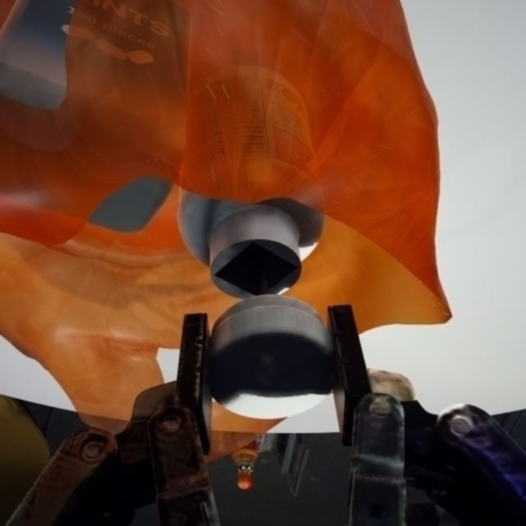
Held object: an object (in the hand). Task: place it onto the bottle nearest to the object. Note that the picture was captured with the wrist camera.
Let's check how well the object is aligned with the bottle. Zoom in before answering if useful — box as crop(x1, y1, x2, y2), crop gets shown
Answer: crop(160, 220, 370, 430)
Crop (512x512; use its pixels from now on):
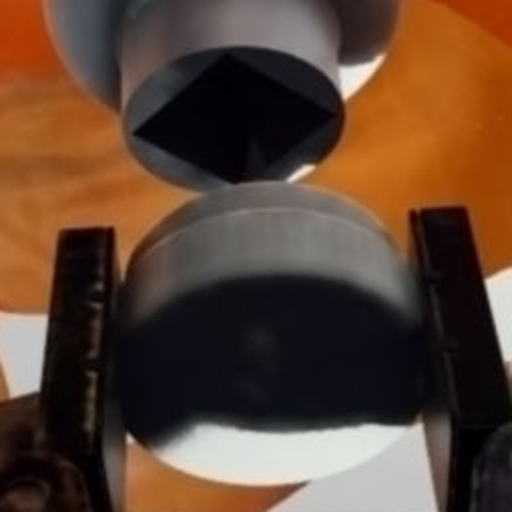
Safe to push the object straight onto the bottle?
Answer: No. Swing the object's rear end 9° away from the viewer, pivoting on its leading end. Move the object 2 mm to the left. Then push it straight on.
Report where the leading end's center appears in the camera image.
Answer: (264,286)
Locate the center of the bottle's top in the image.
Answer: (233,124)
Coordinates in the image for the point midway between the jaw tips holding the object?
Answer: (263,268)
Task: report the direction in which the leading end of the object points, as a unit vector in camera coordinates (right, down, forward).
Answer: [-0.05, -0.62, 0.78]
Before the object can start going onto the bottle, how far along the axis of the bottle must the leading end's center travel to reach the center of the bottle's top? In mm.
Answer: 28 mm
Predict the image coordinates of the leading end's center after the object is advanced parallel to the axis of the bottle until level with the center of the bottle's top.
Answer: (250,124)
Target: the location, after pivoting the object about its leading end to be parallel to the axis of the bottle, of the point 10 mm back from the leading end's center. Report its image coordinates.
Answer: (269,352)
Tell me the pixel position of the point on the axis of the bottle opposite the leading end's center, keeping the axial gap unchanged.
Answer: (245,286)
